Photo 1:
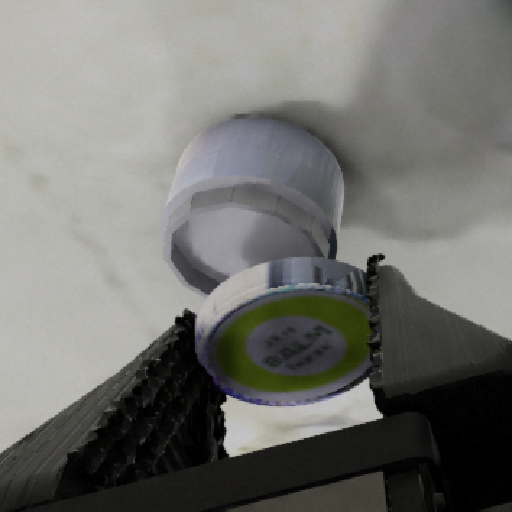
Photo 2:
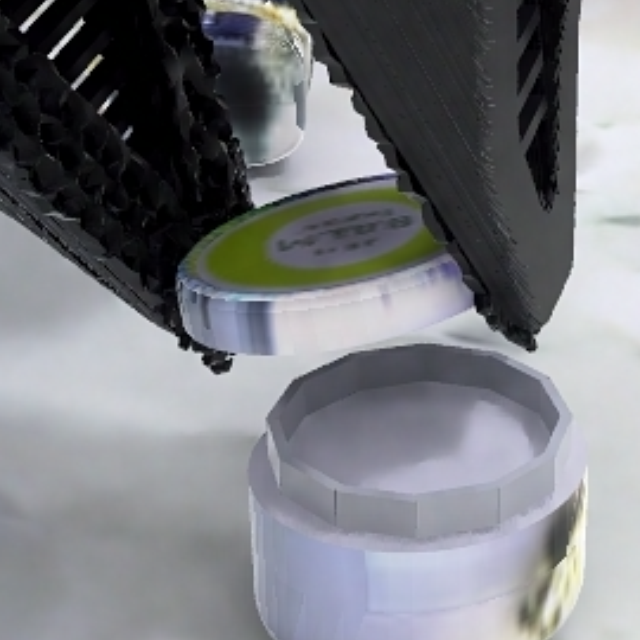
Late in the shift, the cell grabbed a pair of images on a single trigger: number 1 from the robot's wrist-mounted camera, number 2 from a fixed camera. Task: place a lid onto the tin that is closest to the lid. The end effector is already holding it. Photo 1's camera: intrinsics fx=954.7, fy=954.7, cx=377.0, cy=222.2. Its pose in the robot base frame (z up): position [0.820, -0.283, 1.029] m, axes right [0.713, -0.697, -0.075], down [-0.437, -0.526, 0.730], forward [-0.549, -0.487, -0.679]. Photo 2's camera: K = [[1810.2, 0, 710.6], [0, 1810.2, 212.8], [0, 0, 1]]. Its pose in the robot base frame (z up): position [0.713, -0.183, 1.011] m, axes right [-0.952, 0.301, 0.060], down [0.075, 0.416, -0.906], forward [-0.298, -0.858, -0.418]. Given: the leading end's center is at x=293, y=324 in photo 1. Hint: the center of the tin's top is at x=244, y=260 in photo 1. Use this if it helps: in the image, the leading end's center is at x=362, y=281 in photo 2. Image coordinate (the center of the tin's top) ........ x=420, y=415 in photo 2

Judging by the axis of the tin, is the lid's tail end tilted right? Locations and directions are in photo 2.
No
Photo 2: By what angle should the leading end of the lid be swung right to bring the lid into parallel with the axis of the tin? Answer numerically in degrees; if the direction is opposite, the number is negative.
-10
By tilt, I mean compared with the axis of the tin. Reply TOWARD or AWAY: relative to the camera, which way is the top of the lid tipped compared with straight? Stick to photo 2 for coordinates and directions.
AWAY
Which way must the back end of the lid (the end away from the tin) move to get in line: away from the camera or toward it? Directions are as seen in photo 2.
Toward it
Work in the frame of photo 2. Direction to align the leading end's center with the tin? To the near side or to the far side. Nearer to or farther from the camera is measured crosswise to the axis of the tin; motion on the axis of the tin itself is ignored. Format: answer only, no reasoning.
Near side
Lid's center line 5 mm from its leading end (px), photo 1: x=295, y=343
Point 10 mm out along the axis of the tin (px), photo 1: x=236, y=297
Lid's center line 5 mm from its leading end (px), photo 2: x=353, y=243
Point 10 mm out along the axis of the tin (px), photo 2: x=419, y=341
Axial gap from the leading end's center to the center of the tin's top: 12.2 mm
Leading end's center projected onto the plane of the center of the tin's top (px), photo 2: x=364, y=370
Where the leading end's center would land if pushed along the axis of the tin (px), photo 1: x=301, y=279
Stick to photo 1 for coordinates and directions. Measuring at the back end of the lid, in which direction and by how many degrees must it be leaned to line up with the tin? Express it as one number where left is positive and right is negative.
+11°
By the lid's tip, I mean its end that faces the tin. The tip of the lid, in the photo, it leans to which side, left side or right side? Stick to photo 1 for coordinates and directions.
left
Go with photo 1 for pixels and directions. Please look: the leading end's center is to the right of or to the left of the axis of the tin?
Right
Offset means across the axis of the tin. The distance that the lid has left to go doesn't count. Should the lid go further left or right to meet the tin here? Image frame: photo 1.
left
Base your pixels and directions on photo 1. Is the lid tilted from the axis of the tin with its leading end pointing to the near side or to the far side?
Far side
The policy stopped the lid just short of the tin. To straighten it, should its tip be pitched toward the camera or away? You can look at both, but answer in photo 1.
Its tip should be pitched toward the camera.
